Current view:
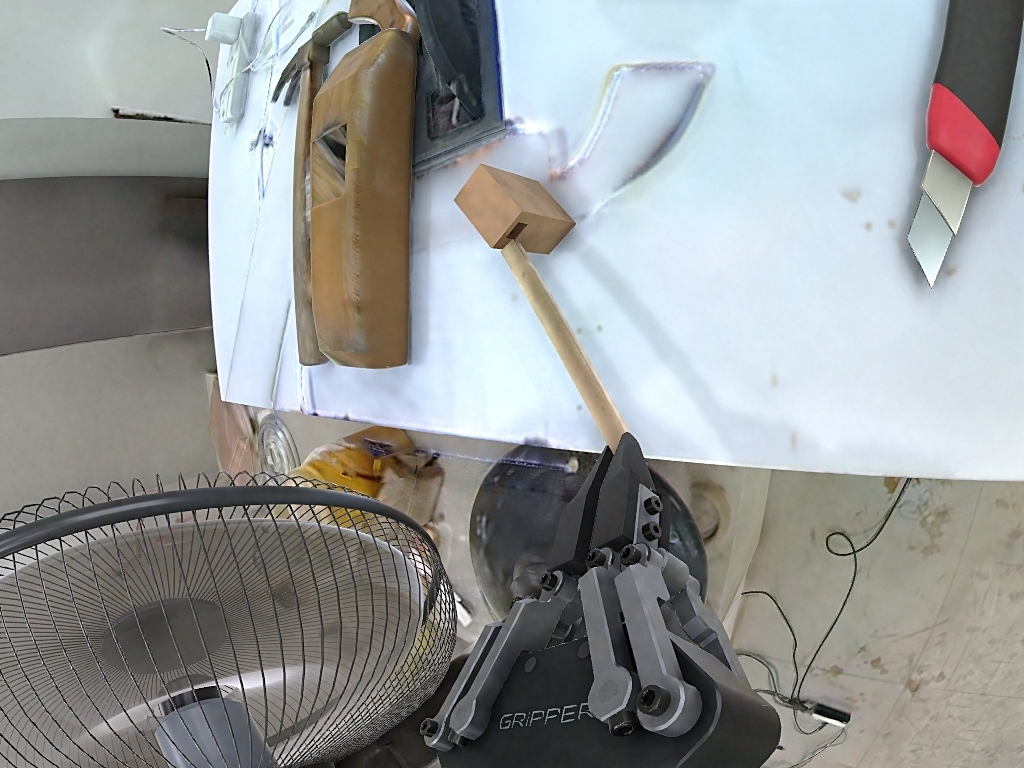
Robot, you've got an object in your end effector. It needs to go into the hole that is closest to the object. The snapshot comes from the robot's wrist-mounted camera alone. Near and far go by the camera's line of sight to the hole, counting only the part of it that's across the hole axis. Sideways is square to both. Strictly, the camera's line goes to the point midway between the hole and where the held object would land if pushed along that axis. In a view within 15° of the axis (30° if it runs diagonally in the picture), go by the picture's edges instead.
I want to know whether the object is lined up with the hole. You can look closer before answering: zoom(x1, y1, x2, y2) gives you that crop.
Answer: zoom(460, 200, 570, 310)
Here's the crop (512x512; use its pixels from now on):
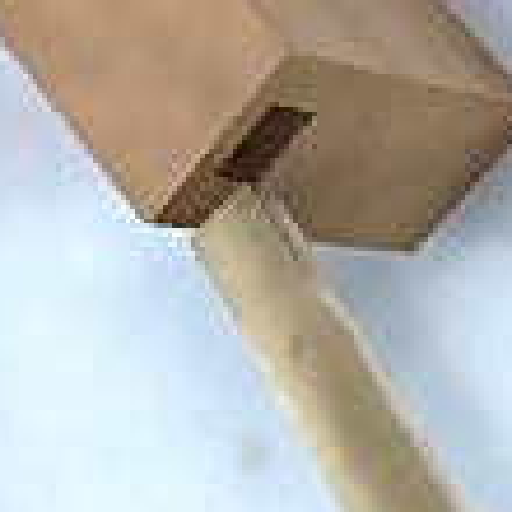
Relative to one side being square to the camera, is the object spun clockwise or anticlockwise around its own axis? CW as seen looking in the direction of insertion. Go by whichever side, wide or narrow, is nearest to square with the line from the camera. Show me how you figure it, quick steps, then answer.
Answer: Across its leading end, its midline runs from [203, 246] to [264, 190]
Square to the camera, that would run from [195, 240] to [271, 196]
So it's rolled about 21° anticlockwise
So: Anticlockwise
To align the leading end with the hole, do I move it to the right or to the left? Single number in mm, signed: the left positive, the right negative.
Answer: -7.0
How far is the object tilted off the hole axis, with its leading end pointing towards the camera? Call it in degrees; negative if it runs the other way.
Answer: -8
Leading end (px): [233, 218]
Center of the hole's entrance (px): [264, 144]
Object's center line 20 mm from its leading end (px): [320, 365]
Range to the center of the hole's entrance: 22.7 cm
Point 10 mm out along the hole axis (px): [320, 213]
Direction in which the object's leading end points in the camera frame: [-0.41, -0.83, 0.37]
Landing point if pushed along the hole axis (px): [213, 193]
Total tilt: 10°
